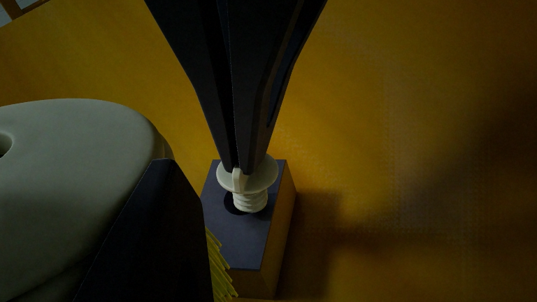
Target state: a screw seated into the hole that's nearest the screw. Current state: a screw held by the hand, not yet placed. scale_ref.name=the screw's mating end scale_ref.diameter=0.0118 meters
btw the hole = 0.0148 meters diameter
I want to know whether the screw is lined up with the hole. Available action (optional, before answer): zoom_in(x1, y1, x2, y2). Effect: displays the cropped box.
zoom_in(210, 150, 310, 250)
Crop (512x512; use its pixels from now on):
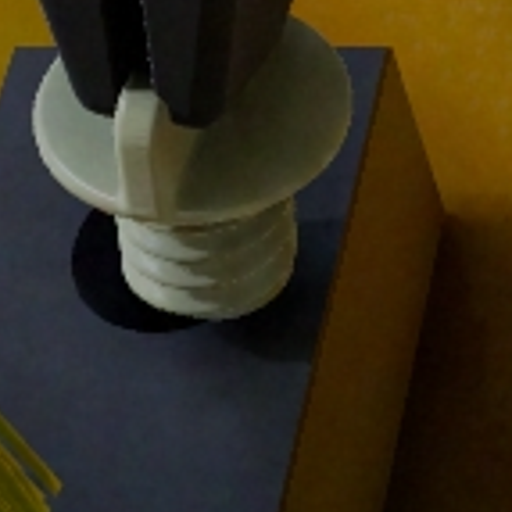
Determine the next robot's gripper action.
Swing the screw's top 11° left and 2° to the near side, pivoting on its bottom. Move the screw 2 mm left and 6 mm to the far side. Then guide it straight in.
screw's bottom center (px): (209, 267)
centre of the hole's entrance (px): (174, 243)
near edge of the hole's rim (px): (207, 320)
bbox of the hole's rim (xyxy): [71, 159, 278, 332]
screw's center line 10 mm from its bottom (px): (196, 160)
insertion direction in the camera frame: [0.23, 0.66, 0.72]
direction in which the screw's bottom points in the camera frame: [0.06, 0.75, 0.66]
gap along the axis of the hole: 3 mm
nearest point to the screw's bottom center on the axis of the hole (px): (163, 219)
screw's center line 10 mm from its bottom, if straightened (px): (169, 175)
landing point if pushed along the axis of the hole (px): (219, 291)
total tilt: 11°
